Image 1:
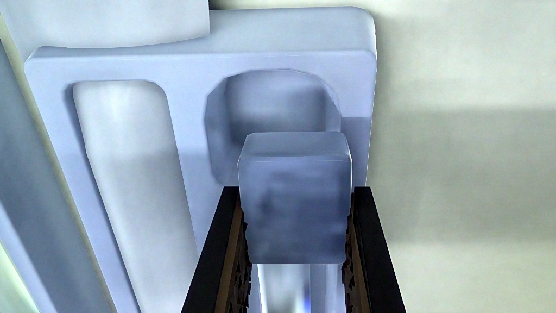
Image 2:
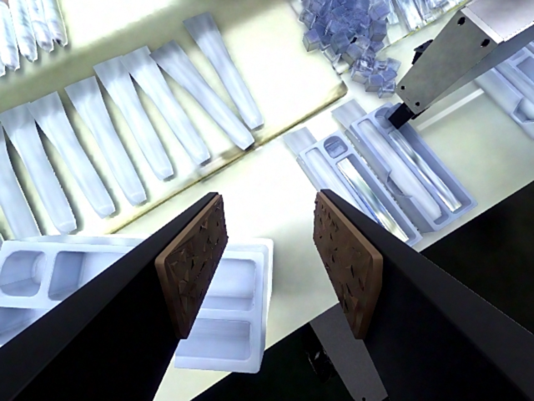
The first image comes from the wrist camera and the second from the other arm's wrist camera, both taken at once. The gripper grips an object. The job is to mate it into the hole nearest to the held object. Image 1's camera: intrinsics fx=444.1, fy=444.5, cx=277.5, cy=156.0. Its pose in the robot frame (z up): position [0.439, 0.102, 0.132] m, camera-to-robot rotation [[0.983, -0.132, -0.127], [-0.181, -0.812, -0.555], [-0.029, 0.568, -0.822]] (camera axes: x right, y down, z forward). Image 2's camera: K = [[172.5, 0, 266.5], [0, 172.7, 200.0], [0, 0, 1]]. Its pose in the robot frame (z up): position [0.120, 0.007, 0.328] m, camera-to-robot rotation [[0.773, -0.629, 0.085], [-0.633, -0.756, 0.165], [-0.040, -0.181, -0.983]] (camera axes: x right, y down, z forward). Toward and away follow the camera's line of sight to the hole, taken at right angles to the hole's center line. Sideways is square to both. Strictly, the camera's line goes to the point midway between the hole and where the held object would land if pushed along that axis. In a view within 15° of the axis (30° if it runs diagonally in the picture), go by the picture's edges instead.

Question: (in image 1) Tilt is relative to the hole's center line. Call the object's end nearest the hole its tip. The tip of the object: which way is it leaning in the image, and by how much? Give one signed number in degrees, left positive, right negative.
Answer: -2°

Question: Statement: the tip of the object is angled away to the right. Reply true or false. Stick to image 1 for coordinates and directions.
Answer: true

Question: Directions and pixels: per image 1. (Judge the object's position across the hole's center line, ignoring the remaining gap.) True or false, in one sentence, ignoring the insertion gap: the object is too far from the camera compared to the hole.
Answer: True, it is too far from the camera.

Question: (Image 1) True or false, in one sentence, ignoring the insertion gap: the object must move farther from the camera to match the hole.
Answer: False, it must not move farther from the camera.

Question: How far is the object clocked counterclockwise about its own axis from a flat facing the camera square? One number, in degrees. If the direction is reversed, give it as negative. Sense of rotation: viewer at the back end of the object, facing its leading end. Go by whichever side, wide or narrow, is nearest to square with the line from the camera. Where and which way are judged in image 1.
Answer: 3

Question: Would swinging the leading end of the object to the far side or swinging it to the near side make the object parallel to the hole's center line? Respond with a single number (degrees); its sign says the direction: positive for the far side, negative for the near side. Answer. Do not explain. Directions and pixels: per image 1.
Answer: -11

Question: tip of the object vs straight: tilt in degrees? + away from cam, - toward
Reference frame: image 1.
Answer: +11°

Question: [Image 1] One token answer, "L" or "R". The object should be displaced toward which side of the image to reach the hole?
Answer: L

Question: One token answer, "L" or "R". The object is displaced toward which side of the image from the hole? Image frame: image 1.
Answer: R

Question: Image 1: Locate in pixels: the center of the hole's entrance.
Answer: [273, 142]

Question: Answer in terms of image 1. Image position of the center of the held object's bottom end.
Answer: [296, 182]

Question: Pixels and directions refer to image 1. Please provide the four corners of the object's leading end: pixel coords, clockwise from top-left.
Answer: [245, 131], [346, 129], [343, 230], [252, 230]

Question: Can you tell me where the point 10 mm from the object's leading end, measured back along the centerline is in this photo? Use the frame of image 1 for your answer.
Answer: [296, 199]

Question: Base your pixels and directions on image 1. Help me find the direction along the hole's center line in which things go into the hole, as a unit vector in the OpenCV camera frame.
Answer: [0.03, -0.57, 0.82]

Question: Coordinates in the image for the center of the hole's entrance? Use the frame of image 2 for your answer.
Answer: [387, 117]

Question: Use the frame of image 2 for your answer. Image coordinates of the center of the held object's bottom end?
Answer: [395, 118]

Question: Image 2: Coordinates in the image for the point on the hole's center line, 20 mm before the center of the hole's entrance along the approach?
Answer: [394, 110]

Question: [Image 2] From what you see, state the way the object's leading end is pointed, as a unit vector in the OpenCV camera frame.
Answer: [0.16, 0.33, 0.93]

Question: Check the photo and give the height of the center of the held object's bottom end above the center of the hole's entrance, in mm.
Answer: 5.8

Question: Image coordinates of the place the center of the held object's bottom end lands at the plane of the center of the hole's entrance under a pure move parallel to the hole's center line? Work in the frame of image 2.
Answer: [393, 120]

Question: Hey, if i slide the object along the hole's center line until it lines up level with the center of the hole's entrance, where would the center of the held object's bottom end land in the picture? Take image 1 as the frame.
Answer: [296, 170]

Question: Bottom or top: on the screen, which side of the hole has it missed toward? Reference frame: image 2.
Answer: bottom
